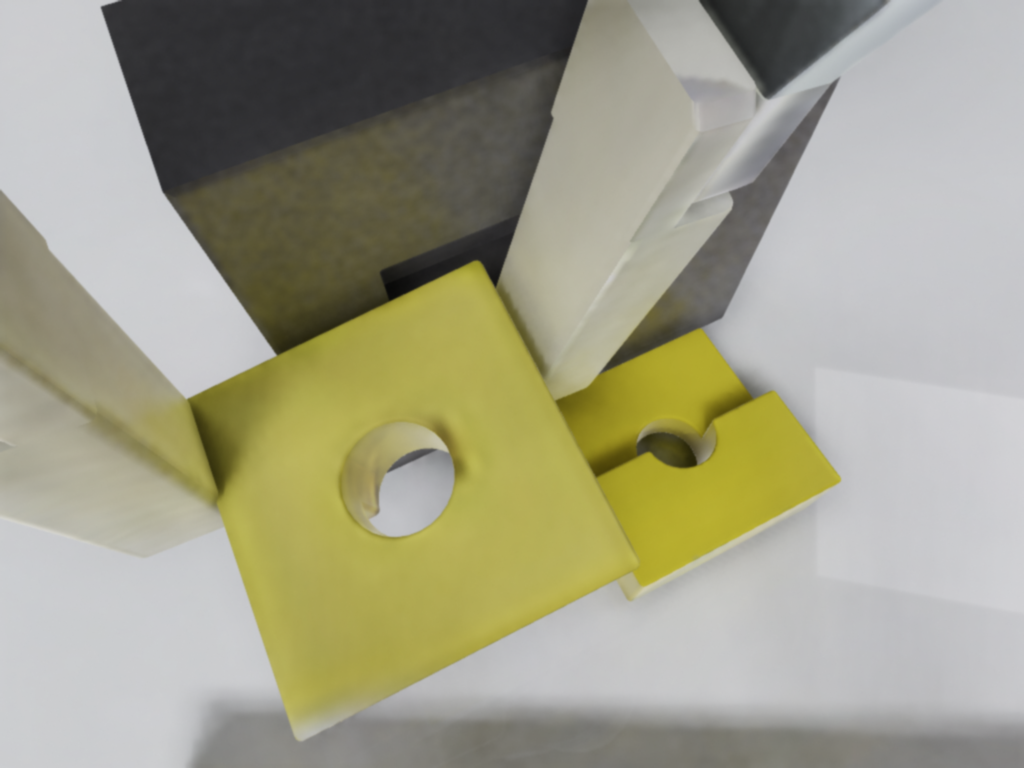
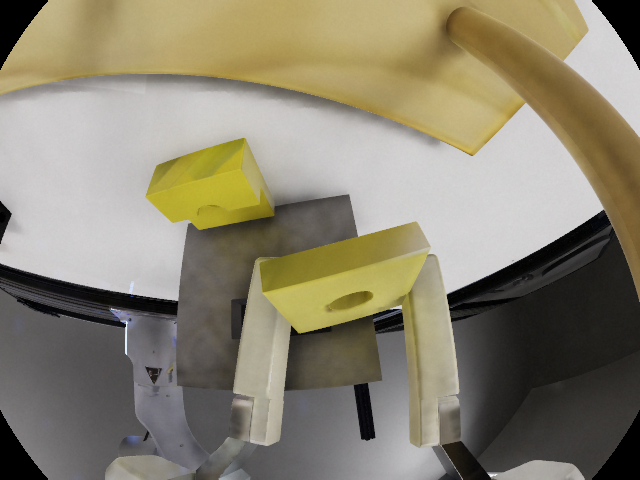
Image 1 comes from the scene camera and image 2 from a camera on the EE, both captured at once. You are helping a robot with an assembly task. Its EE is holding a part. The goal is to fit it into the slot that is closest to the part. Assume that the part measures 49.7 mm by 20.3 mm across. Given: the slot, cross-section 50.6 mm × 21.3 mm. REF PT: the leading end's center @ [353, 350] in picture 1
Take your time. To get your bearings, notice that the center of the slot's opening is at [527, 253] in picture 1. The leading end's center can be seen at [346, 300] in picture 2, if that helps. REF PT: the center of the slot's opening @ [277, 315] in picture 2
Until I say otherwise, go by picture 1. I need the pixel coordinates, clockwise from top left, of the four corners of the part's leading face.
[181, 400], [479, 257], [494, 309], [245, 430]
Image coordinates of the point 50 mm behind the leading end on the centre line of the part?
[479, 640]
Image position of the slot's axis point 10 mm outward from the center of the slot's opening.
[554, 295]
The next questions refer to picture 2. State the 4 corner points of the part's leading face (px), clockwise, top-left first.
[290, 294], [388, 267], [403, 304], [298, 334]
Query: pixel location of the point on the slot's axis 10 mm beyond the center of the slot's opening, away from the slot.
[271, 311]
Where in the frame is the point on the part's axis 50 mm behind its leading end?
[340, 242]
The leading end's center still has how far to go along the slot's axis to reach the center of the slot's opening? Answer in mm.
2.8 mm
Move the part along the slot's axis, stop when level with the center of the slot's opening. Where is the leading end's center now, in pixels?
[346, 301]
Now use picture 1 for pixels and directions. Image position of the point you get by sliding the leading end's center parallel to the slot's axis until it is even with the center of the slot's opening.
[347, 337]
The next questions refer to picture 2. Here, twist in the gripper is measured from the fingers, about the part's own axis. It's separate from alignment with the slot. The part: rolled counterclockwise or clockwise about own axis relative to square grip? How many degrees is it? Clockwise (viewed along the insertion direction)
Counterclockwise, 15.3 deg
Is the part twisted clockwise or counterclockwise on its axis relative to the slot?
Counterclockwise
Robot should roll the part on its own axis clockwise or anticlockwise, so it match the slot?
clockwise
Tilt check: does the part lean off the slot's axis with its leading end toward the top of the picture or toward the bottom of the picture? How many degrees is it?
Down, 6.8 deg
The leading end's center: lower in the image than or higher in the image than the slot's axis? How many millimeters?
Higher, 6.3 mm
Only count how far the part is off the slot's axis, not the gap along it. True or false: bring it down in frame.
True
